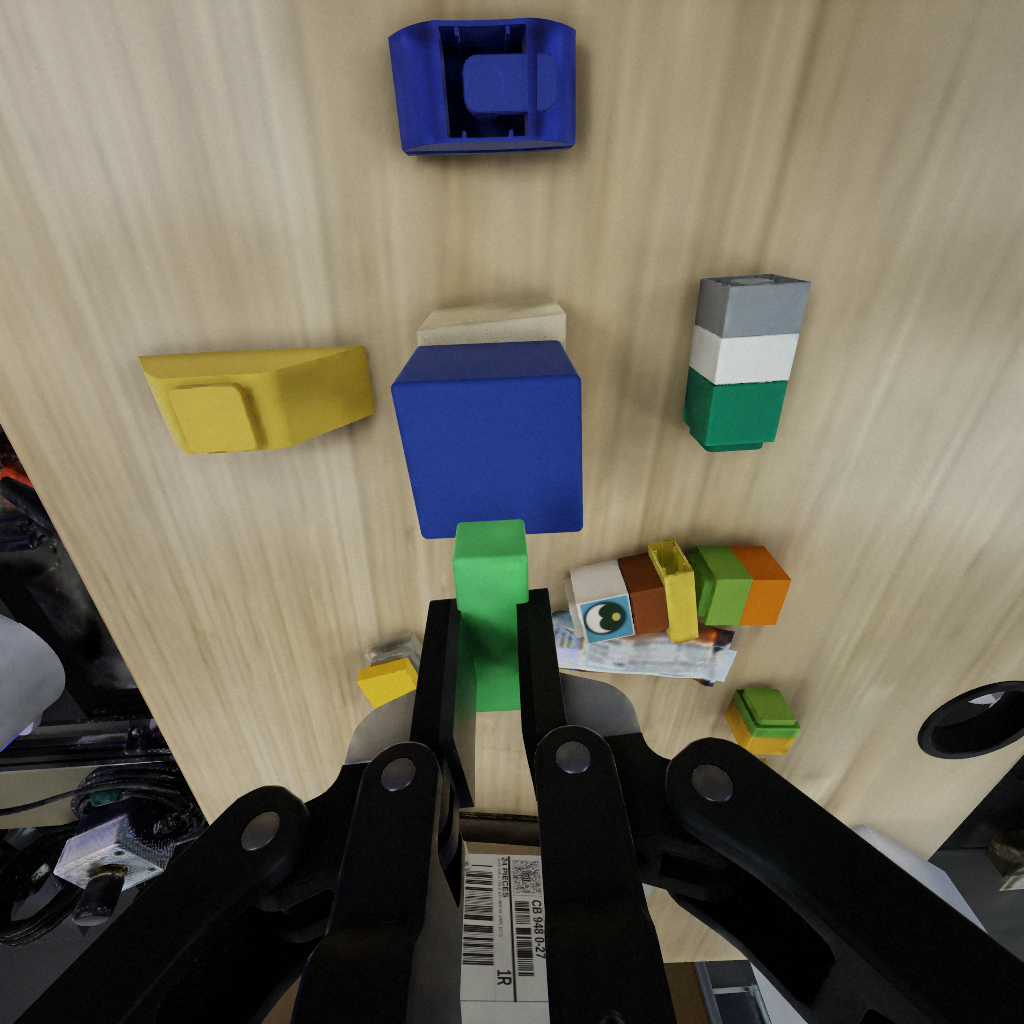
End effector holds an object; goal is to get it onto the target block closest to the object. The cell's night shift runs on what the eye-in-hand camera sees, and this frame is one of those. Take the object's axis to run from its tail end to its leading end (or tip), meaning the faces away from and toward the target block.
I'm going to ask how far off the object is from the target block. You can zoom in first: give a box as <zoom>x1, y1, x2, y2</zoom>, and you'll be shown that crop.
<zoom>260, 220, 760, 720</zoom>
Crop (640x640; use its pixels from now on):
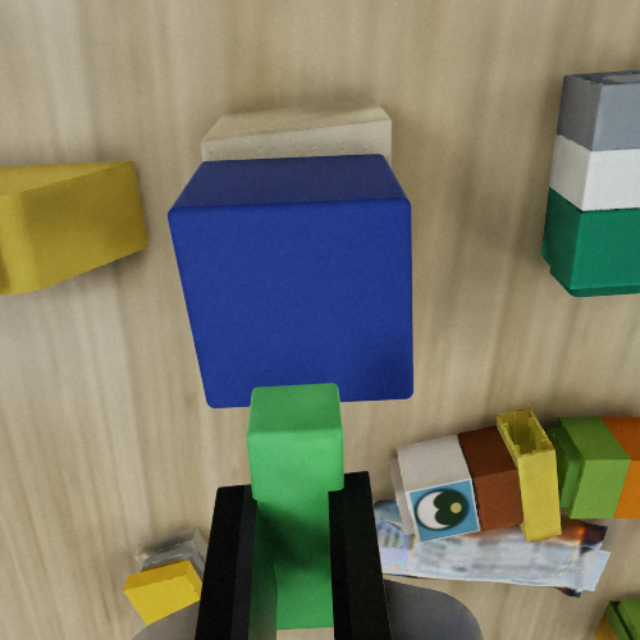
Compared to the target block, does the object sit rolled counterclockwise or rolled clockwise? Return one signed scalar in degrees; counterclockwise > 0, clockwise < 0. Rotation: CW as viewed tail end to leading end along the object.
-3
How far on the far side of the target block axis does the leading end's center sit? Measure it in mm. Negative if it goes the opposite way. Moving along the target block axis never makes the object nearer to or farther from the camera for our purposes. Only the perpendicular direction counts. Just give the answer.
+21.6
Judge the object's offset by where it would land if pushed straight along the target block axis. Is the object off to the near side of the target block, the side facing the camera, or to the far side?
far
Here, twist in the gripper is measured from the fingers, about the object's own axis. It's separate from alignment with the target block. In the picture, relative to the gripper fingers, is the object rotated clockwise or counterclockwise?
It's rotated clockwise.
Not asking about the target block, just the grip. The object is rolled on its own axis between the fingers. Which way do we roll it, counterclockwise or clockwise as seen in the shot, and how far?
Counterclockwise, 5°
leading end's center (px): (301, 487)
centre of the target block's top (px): (300, 315)
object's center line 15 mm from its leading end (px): (301, 542)
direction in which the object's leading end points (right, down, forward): [-0.04, -0.51, 0.86]
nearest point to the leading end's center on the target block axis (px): (302, 396)
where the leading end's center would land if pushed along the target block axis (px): (299, 394)
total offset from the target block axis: 21.6 mm
